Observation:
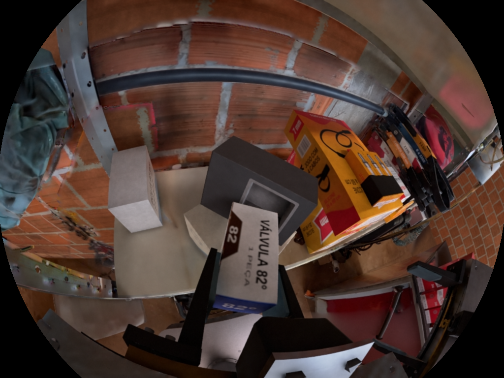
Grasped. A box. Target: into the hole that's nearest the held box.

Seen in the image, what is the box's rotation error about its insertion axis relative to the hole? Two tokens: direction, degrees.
anticlockwise 5

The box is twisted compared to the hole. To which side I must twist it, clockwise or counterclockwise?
Clockwise

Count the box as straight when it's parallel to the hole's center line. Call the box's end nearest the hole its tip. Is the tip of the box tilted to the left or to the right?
The tip is tilted to the left.

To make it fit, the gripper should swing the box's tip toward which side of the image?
Right

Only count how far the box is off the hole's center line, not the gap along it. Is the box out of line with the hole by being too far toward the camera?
No

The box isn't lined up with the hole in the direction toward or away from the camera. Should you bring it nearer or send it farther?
Nearer

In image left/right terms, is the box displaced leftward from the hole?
Yes

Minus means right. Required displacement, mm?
-7.1 mm

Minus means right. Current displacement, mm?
7.1 mm
